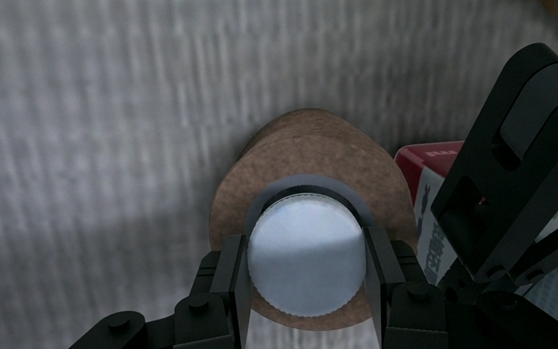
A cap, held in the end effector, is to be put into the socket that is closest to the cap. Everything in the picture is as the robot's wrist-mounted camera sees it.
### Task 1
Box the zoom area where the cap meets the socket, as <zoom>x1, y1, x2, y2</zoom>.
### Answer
<zoom>180, 100, 410, 330</zoom>
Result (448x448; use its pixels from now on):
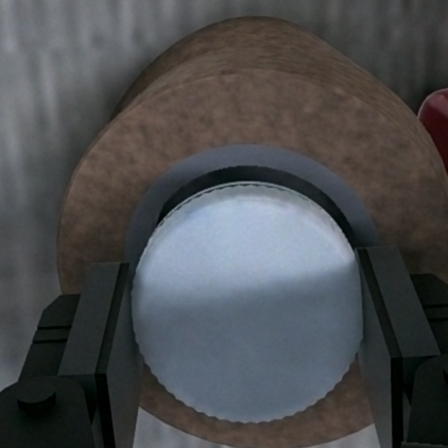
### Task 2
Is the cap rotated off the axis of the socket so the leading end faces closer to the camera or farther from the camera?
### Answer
farther
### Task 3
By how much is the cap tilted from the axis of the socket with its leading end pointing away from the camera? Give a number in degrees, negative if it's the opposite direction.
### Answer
11
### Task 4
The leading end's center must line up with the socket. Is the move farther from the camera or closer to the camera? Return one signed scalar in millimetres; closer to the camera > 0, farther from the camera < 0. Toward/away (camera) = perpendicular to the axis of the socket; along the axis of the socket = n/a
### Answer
-0.2
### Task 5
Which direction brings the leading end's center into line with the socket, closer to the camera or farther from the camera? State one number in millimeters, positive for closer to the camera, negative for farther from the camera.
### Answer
-0.2
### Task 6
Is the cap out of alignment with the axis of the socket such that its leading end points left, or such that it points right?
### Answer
left
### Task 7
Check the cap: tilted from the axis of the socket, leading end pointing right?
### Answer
no
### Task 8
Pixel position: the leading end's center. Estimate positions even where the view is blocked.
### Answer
(248, 290)
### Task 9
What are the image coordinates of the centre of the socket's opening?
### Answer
(251, 270)
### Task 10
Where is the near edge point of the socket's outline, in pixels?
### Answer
(284, 170)
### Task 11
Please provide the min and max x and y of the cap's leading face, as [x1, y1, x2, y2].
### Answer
[137, 181, 357, 397]
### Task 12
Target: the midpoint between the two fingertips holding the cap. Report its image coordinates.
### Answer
(247, 322)
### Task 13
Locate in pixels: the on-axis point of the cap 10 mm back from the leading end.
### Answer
(248, 306)
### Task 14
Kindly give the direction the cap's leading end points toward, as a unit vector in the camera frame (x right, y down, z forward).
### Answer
[0.05, -0.12, 0.99]
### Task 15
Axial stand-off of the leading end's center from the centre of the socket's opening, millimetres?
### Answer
9.0 mm
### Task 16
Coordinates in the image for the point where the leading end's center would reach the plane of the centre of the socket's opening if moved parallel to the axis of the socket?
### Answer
(254, 270)
